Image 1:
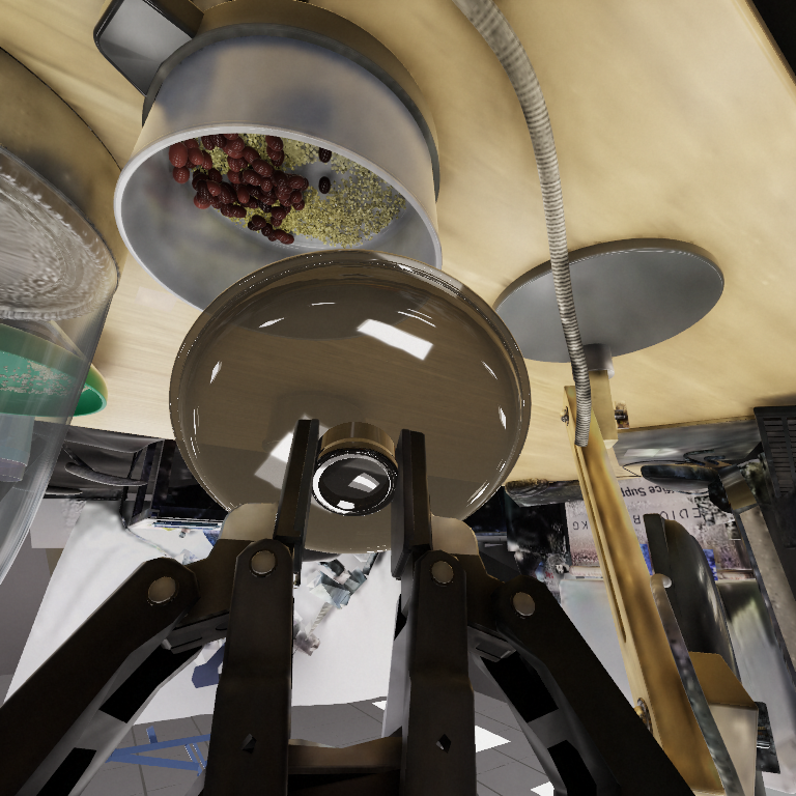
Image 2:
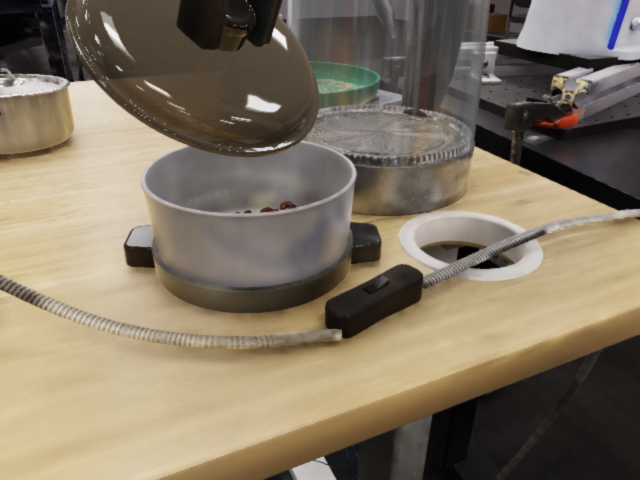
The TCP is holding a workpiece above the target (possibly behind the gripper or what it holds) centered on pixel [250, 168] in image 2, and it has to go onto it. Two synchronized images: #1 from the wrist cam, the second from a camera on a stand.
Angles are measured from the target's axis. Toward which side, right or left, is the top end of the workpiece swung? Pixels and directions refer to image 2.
right
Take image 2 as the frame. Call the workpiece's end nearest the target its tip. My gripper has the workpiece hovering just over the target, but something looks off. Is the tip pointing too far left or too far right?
Too far left.
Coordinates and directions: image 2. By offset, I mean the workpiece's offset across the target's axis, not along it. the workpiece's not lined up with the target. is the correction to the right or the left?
to the right
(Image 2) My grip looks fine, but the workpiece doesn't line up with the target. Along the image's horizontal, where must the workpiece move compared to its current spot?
To the right of it.
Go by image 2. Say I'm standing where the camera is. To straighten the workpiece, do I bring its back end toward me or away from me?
Away
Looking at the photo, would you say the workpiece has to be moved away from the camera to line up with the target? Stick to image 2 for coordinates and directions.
Yes
